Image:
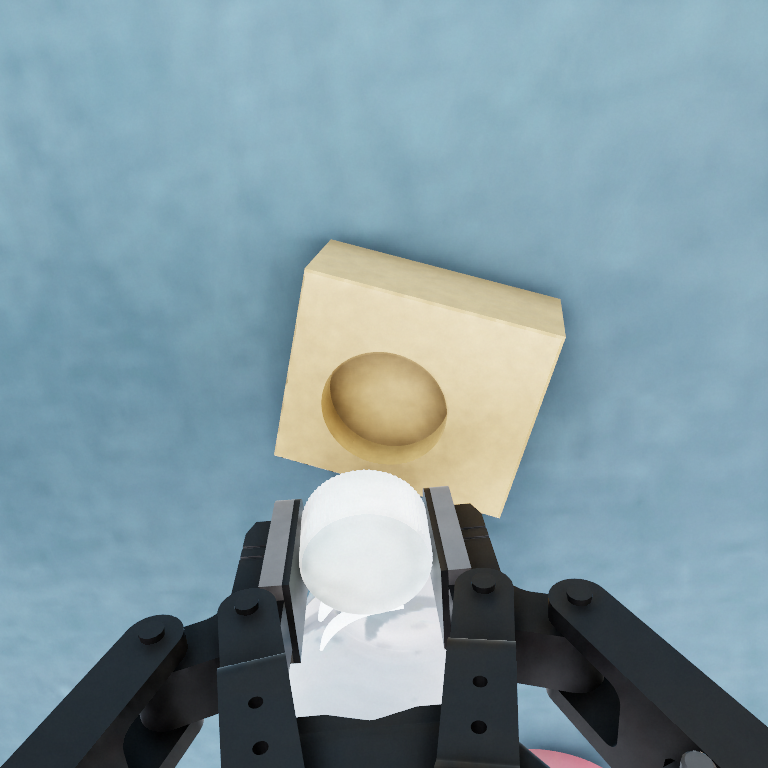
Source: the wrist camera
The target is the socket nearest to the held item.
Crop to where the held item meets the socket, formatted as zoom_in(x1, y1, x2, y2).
zoom_in(230, 290, 550, 610)
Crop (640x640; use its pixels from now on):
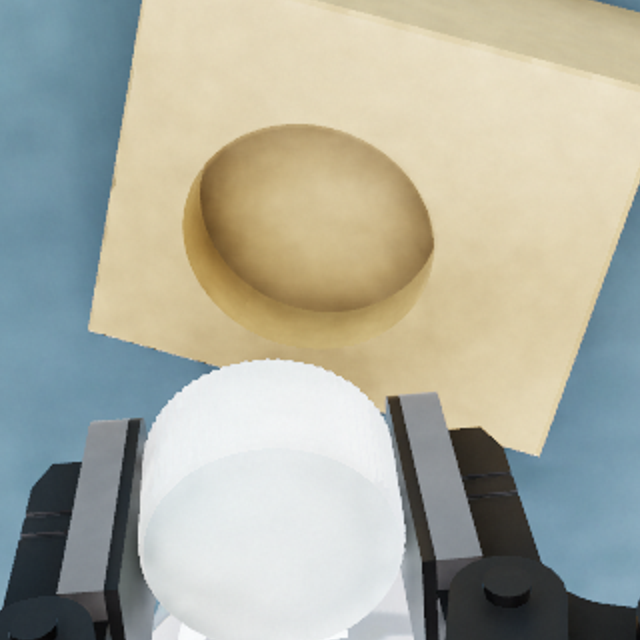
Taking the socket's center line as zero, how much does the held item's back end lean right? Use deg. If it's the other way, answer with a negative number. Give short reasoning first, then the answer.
Leading end at (268,463)
10 mm back along its center line: (270,512)
If it were straight, that would be at (253,511)
The difference has a component of 16.9 px right
At about 8.03 px/mm, that's 16.9 / 8.03 = 2.1 mm
Its back end leans asin(2.1 / 10) = 12° that way, so its leading end points left
Final answer: 12
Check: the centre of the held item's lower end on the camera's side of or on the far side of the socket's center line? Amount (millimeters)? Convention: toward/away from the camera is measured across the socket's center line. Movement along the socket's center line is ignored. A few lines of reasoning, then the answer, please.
Leading end at (268,463), socket at (306,240)
Gap along the axis ≈ 31.3 mm
Pushed straight in, it lands at (309,335)
Its miss has a component of 89.1 px away from the camera
Scale that way ≈ 5.77 px/mm
Offset = 89.1 / 5.77 = 15.4 mm
Final answer: Far side, 15.4 mm
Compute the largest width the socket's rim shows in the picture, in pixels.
255 px
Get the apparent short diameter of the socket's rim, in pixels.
220 px
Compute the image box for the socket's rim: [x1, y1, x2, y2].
[183, 123, 433, 349]
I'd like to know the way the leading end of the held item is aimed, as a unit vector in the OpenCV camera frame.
[-0.05, -0.45, 0.89]
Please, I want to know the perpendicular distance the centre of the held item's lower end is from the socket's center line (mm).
16.2 mm
